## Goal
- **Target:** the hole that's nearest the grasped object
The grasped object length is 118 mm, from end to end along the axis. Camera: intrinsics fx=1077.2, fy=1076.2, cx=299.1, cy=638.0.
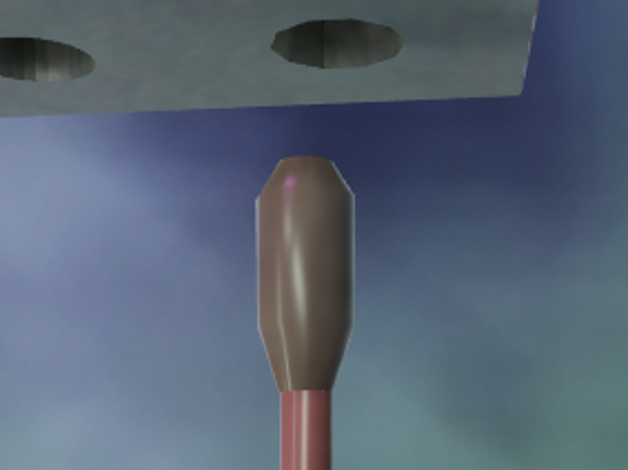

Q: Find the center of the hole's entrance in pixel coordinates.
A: [337, 45]
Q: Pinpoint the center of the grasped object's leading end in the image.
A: [305, 163]
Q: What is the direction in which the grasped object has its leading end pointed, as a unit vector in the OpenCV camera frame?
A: [-0.01, -0.98, -0.17]
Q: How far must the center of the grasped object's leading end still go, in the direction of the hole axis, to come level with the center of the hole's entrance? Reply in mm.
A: 10.4 mm
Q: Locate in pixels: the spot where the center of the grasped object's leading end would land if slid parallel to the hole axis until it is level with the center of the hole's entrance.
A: [305, 37]
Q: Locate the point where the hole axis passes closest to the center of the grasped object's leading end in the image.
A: [336, 168]
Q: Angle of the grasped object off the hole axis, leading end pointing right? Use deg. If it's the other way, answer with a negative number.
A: 0
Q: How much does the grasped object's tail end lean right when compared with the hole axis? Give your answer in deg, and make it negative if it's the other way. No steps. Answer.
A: 0
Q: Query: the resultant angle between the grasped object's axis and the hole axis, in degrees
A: 0 degrees
